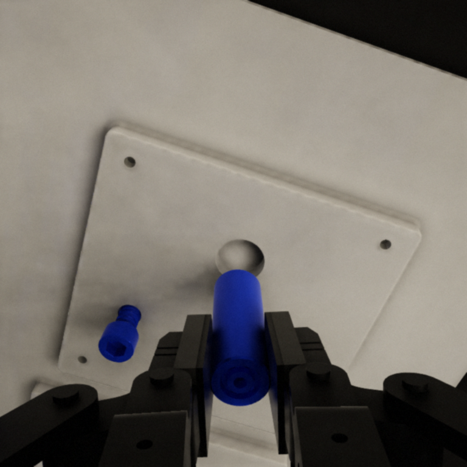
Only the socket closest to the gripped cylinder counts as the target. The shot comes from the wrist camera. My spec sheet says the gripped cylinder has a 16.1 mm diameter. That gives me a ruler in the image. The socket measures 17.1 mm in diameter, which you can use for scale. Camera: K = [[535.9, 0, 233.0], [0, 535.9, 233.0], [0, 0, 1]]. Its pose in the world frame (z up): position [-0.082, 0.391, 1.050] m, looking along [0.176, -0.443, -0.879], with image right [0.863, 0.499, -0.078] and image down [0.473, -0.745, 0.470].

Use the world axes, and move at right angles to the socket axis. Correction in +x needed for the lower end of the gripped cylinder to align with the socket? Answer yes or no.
No
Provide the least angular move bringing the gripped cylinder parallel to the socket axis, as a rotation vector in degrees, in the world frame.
[7, -2, 0]
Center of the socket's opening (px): [239, 261]
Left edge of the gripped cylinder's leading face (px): [214, 287]
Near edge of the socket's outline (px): [242, 239]
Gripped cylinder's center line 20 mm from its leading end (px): [238, 321]
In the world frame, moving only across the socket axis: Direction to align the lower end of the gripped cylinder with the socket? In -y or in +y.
+y
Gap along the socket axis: 10.1 mm
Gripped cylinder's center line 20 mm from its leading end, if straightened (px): [232, 325]
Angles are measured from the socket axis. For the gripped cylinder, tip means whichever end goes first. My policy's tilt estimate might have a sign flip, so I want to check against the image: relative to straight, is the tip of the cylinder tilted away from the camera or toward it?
The tip is tilted away from the camera.
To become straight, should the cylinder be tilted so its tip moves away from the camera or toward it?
It should be tilted so its tip moves toward the camera.
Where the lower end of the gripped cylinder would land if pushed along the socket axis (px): [239, 273]
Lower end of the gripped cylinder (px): [237, 289]
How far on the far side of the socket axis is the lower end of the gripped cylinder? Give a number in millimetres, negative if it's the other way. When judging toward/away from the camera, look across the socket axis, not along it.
+5.4
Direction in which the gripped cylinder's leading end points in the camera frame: [-0.01, -0.39, 0.92]
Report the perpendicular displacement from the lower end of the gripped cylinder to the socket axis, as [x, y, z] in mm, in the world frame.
[-2.6, 4.8, 0.0]
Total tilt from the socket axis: 7.0°
